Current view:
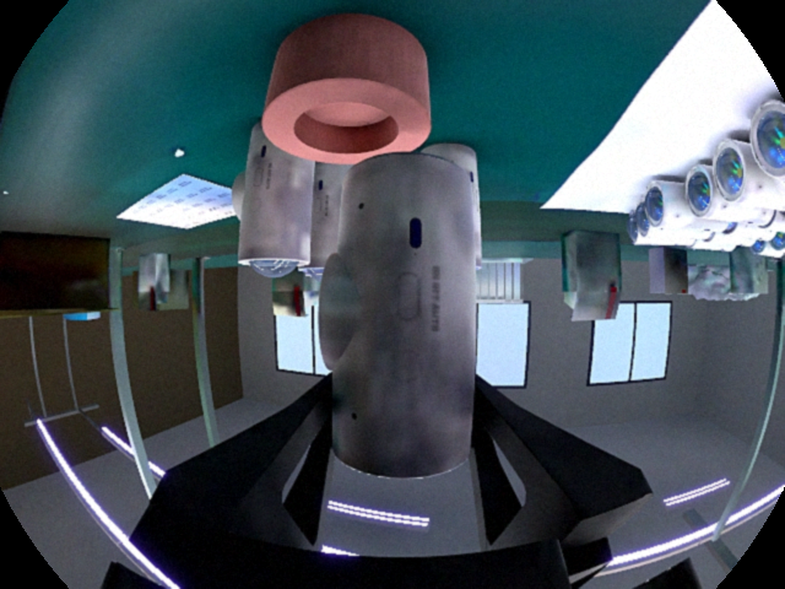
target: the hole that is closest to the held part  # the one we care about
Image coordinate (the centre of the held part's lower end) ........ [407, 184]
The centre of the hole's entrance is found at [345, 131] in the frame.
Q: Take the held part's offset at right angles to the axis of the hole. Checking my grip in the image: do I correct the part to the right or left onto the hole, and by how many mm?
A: Left, 25.8 mm
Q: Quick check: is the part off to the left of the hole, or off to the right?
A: It's off to the right.
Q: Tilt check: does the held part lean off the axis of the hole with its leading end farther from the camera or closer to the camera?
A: Farther
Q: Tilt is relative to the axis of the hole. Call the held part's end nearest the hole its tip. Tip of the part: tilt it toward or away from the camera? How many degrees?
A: Toward, 7°
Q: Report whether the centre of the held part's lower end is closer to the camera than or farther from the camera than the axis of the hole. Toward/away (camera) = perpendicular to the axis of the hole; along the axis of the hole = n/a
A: Closer
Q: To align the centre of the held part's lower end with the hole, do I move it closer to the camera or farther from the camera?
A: Farther
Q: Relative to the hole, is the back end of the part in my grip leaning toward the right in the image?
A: No
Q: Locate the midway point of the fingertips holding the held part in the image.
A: [402, 385]
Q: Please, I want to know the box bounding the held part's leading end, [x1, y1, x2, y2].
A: [343, 149, 471, 208]
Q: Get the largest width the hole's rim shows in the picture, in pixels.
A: 105
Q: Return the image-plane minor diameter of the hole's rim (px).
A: 51
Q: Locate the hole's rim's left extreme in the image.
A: [294, 134]
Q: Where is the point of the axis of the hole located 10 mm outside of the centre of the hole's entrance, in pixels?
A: [344, 150]
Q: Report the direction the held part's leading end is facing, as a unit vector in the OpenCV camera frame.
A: [0.03, -0.99, 0.11]
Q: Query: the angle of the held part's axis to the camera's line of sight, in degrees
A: 63
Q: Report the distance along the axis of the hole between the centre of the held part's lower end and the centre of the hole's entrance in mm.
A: 33.8 mm
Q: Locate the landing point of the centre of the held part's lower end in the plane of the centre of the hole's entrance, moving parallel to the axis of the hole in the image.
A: [406, 110]
